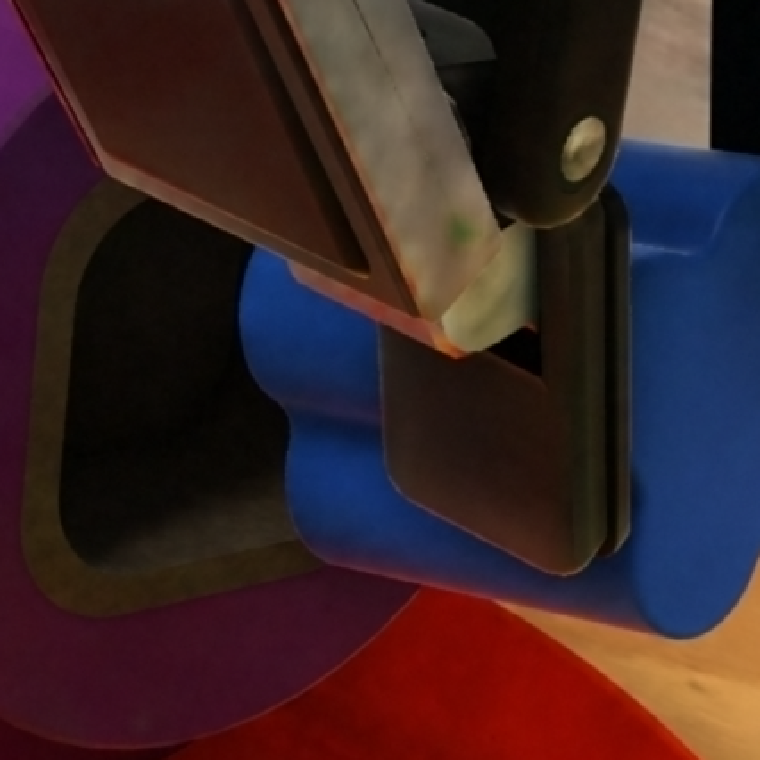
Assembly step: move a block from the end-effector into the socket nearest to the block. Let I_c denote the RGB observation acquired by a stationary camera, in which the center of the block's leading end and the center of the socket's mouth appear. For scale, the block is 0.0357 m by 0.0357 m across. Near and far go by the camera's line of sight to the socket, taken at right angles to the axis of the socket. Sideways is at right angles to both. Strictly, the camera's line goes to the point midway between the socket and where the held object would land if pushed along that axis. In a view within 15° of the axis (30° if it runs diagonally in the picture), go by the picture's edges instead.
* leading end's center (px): (388, 337)
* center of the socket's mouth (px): (236, 370)
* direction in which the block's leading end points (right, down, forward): [-0.80, -0.16, 0.58]
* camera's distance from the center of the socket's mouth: 40.1 cm
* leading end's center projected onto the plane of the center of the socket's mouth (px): (349, 316)
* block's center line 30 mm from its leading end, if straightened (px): (605, 457)
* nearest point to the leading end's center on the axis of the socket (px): (275, 392)

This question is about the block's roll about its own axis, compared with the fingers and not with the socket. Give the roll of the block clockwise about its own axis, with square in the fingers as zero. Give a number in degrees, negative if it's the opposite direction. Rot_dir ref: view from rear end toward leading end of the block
-1

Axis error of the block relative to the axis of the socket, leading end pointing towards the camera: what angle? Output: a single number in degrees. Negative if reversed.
3

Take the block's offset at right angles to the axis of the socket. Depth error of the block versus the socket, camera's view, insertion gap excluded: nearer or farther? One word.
farther

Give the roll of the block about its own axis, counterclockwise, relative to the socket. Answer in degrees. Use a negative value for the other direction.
19

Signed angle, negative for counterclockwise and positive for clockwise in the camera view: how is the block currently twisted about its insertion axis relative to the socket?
-19°

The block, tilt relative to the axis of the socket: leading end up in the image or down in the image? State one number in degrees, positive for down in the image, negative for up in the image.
14

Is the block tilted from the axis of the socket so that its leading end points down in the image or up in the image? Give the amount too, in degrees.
down, 14°

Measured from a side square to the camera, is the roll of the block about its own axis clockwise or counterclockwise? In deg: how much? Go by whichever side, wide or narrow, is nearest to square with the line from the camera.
counterclockwise, 36°
